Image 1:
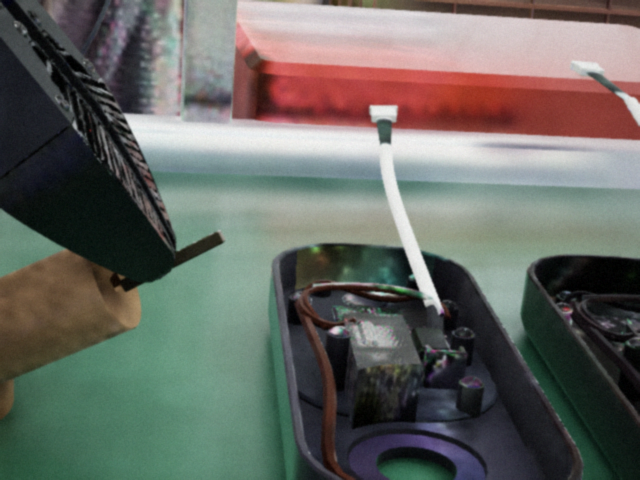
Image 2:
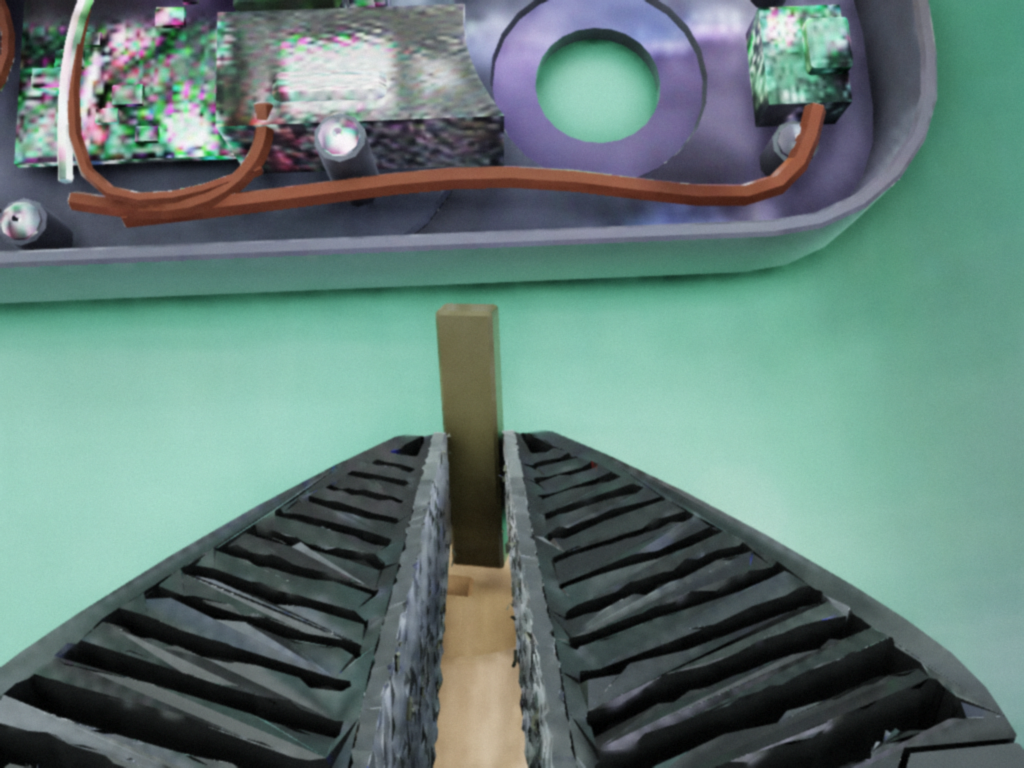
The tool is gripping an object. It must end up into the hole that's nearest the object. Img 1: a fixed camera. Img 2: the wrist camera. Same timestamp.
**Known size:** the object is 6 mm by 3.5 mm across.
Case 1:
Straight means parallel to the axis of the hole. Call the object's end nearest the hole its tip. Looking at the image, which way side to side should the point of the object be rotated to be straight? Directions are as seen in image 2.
Left

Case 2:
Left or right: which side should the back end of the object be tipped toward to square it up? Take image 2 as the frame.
Right

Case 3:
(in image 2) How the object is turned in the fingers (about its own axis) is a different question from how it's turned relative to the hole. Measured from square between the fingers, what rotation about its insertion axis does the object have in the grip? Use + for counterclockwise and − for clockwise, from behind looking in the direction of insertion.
-14°

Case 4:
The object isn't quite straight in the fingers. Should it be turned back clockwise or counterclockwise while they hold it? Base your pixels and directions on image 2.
It should be turned back counterclockwise, 14 degrees.

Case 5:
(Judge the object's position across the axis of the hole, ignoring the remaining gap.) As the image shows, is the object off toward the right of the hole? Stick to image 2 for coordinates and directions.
Yes

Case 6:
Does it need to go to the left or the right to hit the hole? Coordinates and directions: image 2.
left

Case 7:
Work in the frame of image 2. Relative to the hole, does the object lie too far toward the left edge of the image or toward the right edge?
It lies too far toward the right edge.

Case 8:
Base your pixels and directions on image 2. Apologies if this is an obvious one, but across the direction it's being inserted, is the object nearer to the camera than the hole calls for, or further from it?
further

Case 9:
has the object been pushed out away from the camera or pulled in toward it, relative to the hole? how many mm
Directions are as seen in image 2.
pushed out away from the camera, 0.8 mm

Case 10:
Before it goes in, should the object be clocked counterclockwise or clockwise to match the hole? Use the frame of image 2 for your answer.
counterclockwise

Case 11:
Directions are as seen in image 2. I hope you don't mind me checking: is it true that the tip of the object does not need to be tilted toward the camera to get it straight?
No

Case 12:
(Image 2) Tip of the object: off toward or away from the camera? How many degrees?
Away, 2°

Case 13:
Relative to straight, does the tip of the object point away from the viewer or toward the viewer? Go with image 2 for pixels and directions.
away
